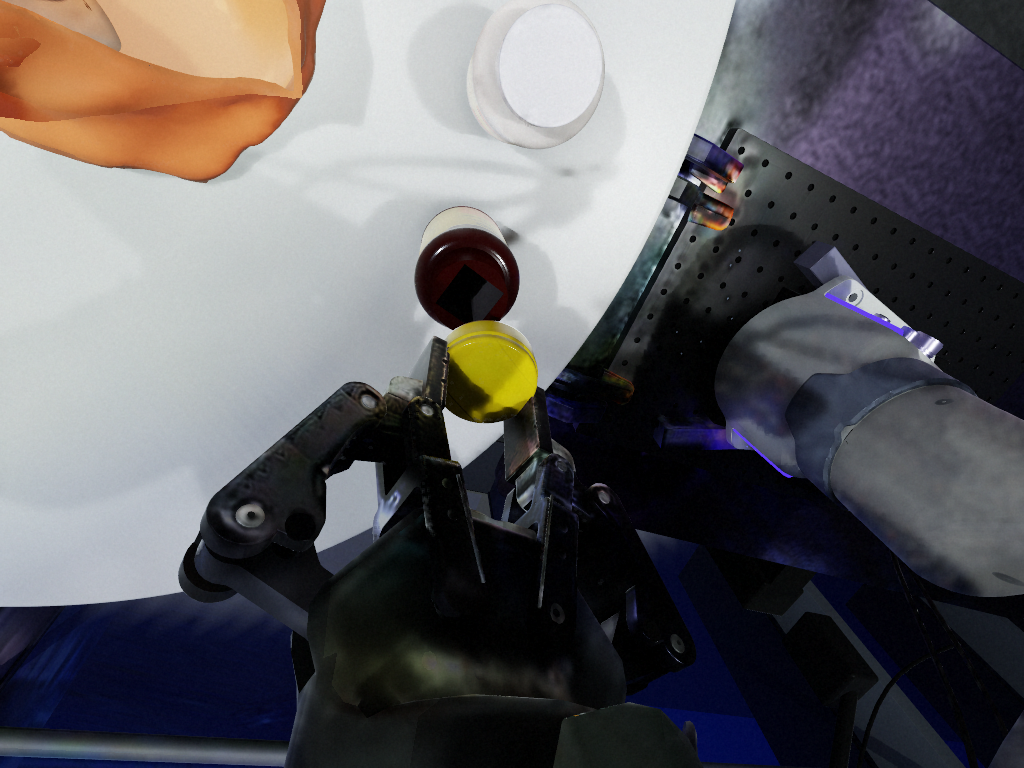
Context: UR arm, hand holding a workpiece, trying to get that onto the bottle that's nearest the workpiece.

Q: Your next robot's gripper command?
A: Tilt the workpiece's back end 4 degrees to the right and 7 degrees toward the viewer, pivoting on its leading end. Shift the workpiece 2.3 mm to the left and 21.1 mm toward the viewer. Then guide it straight on.
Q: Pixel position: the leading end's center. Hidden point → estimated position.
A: (485, 363)
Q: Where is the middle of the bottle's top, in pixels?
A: (469, 298)
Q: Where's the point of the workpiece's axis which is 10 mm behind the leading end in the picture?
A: (486, 377)
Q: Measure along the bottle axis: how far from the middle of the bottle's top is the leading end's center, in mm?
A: 23.0 mm
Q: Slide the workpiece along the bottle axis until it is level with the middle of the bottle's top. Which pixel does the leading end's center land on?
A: (482, 342)
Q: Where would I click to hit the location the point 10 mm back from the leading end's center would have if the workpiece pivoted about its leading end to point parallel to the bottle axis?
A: (487, 374)
